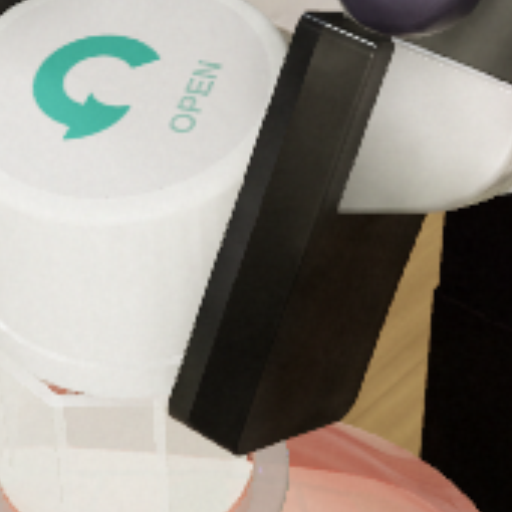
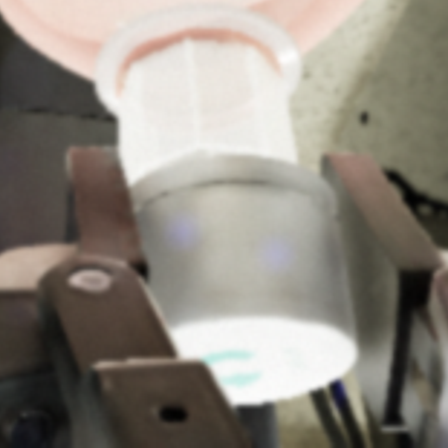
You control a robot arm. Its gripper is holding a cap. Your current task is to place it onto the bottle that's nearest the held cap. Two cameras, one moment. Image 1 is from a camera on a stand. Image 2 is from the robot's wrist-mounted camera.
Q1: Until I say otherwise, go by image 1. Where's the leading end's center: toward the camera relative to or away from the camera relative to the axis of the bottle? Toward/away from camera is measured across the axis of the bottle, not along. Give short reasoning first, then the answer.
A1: Image 1: leading end at (138, 264), bottle at (112, 307)
Image 2: leading end at (223, 209), bottle at (210, 194)
Let g be the gap along the axis, d the offset away from image 1's camera, and s the offset to the right in image 1
s ≈ 2.6 mm
In image 1 it looks 3.9 mm out along the axis: 0.69 g + 0.73 d - 0.01 s = 3.9
In image 2 it looks 2.2 mm out along the axis: 0.84 g - 0.47 d - 0.28 s = 2.2
Solving: g = 4.2 mm, d = 1.4 mm
Answer: away

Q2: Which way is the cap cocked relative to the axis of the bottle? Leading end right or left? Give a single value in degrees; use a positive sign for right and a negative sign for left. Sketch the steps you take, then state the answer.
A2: Leading end at (138, 264)
20 mm back along its center line: (119, 110)
If it were straight, that would be at (128, 100)
The difference has a component of 9.8 px left
At about 11.81 px/mm, that's 9.8 / 11.81 = 0.8 mm
Its back end leans asin(0.8 / 20) = 2° that way, so its leading end points right
Answer: 2

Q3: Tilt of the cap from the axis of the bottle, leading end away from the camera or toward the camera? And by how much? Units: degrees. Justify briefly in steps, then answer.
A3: If it were straight, the cap would be seen about 45° from end-on
It's seen about 41° from end-on
Its back end leans 45 - 41 = 4° toward the camera, so its leading end points away from the camera
Answer: away, 4°
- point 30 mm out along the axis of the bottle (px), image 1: (94, 61)
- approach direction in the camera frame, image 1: [0.15, 0.68, 0.72]
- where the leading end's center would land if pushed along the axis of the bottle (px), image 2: (220, 183)
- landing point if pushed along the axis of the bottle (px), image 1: (139, 295)
